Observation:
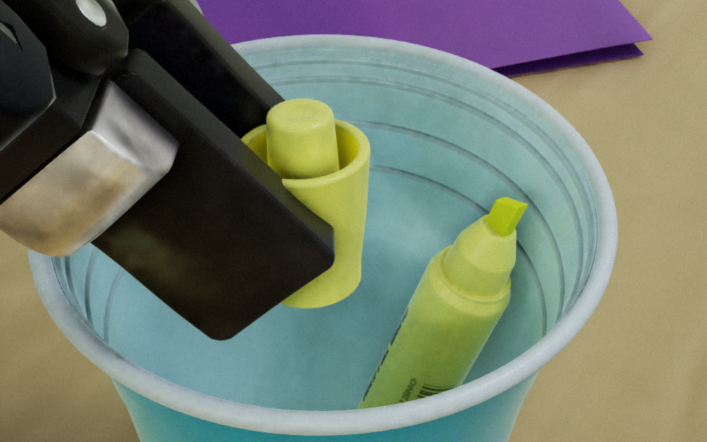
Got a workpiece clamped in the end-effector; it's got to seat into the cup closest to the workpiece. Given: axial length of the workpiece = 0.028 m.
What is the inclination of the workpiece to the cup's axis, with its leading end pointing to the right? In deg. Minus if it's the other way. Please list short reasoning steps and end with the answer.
Leading end at (311, 276)
20 mm back along its center line: (303, 162)
If it were straight, that would be at (310, 174)
The difference has a component of 6.7 px to the left
At about 7.35 px/mm, that's 6.7 / 7.35 = 0.9 mm
Its rear end leans asin(0.9 / 20) = 3° that way, so its leading end points to the right
=> 3
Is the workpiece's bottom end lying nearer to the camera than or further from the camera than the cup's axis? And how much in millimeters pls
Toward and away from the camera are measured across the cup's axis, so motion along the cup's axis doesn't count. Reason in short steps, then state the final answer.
Leading end at (311, 276), cup at (332, 185)
Gap along the axis ≈ 2.4 mm
Pushed straight in, it lands at (311, 287)
Its miss has a component of 101.4 px nearer to the camera
Scale that way ≈ 4.37 px/mm
Offset = 101.4 / 4.37 = 23.2 mm
=> 23.2 mm nearer
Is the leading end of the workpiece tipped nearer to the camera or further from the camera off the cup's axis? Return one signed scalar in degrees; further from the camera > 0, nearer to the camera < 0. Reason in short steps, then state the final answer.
If it were straight, the workpiece would be seen about 43° from end-on
It's seen about 52° from end-on
Its rear end leans 52 - 43 = 9° further from the camera, so its leading end points nearer to the camera
=> -9
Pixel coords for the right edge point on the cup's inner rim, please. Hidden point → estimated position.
(596, 183)
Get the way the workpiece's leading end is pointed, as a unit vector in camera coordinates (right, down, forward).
[-0.02, 0.85, 0.52]
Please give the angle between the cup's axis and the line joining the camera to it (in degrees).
49
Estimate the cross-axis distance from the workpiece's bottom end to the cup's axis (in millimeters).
23.4
